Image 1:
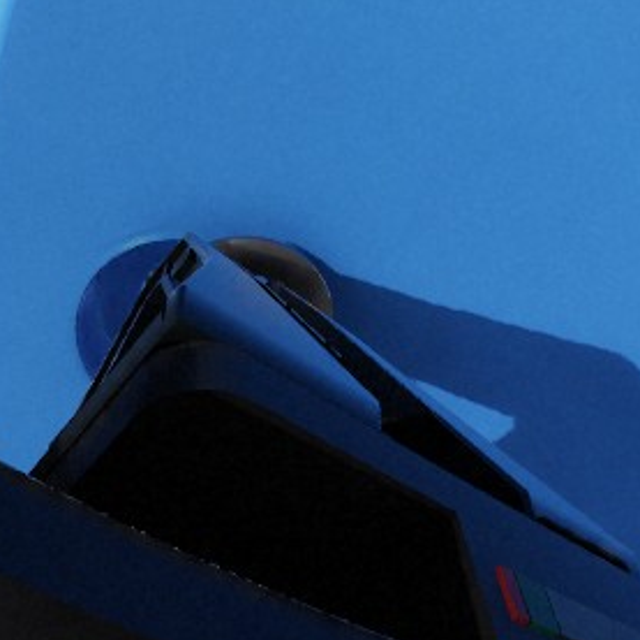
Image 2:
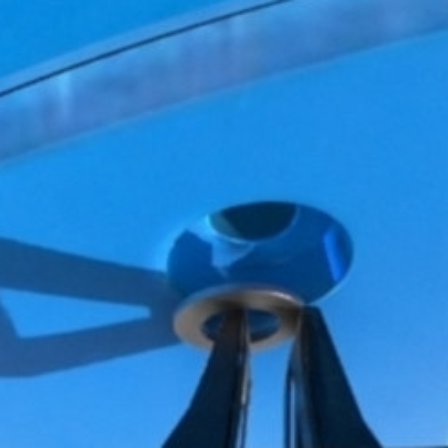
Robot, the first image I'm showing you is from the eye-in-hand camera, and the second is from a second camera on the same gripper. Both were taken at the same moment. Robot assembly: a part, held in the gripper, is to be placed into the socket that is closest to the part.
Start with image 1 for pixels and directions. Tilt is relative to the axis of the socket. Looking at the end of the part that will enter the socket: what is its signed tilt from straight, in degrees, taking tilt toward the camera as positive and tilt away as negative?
-3°

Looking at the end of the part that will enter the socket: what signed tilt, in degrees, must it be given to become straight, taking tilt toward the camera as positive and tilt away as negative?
3°

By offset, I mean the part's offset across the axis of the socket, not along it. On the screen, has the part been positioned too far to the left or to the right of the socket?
It has been positioned too far to the right.

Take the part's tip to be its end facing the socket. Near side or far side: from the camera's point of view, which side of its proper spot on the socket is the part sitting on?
Near side

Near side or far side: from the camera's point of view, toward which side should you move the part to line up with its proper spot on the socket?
Far side

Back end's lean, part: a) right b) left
a

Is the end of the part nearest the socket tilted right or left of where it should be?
left

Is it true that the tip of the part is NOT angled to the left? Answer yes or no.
no
